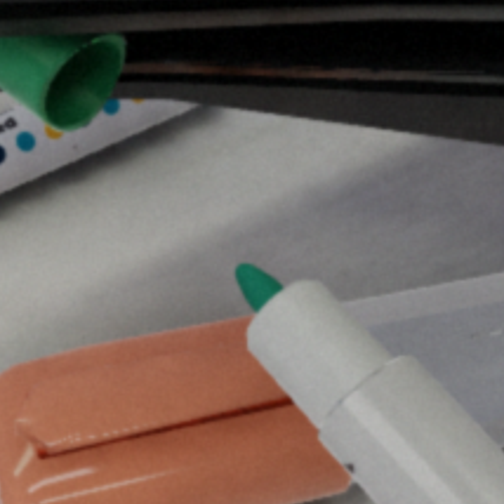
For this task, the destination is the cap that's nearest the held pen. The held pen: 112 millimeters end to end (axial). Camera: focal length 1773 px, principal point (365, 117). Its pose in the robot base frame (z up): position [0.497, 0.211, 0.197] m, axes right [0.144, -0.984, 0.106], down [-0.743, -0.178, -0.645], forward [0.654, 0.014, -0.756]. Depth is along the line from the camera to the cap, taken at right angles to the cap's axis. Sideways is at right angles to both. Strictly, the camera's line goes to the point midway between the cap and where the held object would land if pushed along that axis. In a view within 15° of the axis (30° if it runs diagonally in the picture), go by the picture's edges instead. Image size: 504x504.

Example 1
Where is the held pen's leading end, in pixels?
(238, 265)

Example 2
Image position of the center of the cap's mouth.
(83, 83)

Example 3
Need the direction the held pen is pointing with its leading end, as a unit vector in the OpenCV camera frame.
[-0.66, -0.66, 0.35]

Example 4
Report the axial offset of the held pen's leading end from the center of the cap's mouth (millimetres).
23 mm

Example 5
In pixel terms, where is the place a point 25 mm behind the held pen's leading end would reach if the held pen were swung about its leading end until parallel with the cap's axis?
(433, 419)

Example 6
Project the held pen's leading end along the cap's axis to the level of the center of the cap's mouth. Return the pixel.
(79, 139)

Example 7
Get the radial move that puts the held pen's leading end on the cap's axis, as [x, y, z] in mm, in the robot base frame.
[1.1, -0.3, 7.6]

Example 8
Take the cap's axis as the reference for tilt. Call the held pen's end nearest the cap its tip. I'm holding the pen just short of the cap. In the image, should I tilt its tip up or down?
Down

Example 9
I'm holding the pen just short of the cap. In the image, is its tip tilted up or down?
Up

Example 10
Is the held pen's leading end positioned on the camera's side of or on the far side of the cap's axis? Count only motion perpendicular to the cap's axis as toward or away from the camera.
Far side

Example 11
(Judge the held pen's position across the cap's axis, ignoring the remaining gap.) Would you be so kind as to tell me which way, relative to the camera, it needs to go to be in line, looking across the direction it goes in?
Toward the camera

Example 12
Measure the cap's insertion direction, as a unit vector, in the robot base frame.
[0.56, 0.83, -0.05]

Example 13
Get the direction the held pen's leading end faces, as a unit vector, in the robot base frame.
[0.62, 0.78, 0.10]

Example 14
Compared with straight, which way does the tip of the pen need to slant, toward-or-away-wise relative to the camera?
Away from the camera
